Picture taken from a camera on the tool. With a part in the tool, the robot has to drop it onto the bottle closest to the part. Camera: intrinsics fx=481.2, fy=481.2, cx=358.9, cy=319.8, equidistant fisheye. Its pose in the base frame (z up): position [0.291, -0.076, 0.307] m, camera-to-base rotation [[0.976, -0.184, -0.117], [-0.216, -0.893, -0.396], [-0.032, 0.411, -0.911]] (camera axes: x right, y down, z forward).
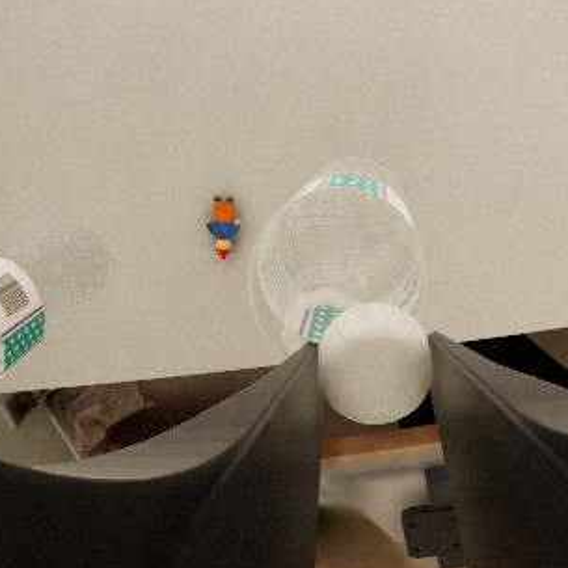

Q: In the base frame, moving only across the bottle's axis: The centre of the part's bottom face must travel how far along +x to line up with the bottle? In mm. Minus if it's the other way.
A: -12.4

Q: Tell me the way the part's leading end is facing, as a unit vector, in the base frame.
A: [-0.06, -0.06, -1.00]

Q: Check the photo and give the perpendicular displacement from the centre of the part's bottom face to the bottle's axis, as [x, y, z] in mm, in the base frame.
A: [-12.4, 4.7, 0.0]

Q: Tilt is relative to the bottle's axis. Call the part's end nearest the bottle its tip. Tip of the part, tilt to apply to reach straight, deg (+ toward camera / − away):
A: 4°

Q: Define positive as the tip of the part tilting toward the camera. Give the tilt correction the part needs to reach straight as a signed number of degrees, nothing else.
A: 4

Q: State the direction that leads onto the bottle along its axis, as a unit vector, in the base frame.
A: [0.00, 0.00, -1.00]

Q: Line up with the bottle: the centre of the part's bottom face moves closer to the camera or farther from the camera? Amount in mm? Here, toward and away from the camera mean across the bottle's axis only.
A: closer, 0.5 mm

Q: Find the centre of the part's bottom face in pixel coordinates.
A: x=374, y=355

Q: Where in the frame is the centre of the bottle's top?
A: x=324, y=339

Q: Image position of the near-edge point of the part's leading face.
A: x=380, y=303

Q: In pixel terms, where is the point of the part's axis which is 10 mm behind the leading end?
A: x=375, y=373

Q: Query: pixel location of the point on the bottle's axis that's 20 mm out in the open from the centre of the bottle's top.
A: x=316, y=378

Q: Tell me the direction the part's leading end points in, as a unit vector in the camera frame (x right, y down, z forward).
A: [-0.01, -0.35, 0.94]

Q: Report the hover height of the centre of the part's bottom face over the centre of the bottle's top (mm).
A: 5.2 mm

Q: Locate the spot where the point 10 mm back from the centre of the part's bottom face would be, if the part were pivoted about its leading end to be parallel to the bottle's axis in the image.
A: x=373, y=375

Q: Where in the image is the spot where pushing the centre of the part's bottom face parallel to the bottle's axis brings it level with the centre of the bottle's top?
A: x=374, y=346

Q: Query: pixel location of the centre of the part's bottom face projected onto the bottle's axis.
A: x=322, y=348

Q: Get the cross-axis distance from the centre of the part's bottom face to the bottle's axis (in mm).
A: 13.3 mm
